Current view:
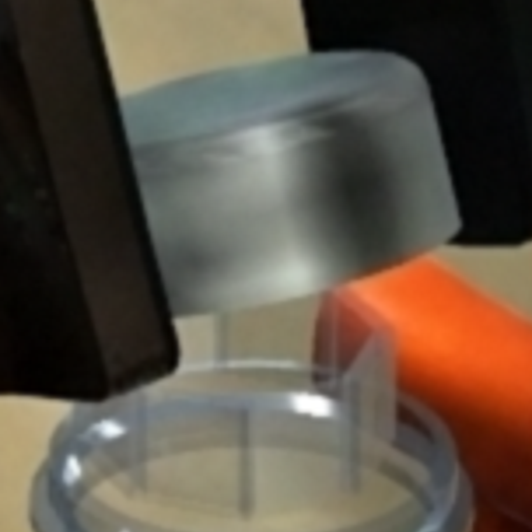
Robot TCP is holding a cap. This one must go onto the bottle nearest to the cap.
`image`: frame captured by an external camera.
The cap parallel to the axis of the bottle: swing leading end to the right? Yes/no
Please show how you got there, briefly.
Leading end at [267, 262]
10 mm back along its center line: [235, 118]
If it were straight, that would be at [268, 127]
The difference has a component of 33.0 px to the left
At about 15.11 px/mm, that's 33.0 / 15.11 = 2.2 mm
Its upper end leans asin(2.2 / 10) = 13° that way, so its leading end points to the right
Final answer: No
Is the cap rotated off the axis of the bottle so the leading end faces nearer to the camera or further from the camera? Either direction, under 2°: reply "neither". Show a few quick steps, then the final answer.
If it were straight, the cap would be seen about 63° from end-on
It's seen about 79° from end-on
Its upper end leans 79 - 63 = 16° further from the camera, so its leading end points nearer to the camera
Final answer: Nearer
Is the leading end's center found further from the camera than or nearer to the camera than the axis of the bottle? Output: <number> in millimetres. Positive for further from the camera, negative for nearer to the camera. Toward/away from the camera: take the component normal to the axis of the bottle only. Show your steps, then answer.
Leading end at [267, 262], bottle at [235, 334]
Gap along the axis ≈ 6.2 mm
Pushed straight on, it lands at [266, 345]
Its miss has a component of 10.3 px nearer to the camera
Scale that way ≈ 6.82 px/mm
Offset = 10.3 / 6.82 = 1.5 mm
Final answer: -1.5
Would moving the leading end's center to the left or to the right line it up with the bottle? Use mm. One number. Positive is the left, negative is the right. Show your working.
Leading end at [267, 262], bottle at [235, 334]
Gap along the axis ≈ 6.2 mm
Pushed straight on, it lands at [266, 345]
Its miss has a component of 31.8 px to the right
Scale that way ≈ 14.94 px/mm
Offset = 31.8 / 14.94 = 2.1 mm
Final answer: 2.1
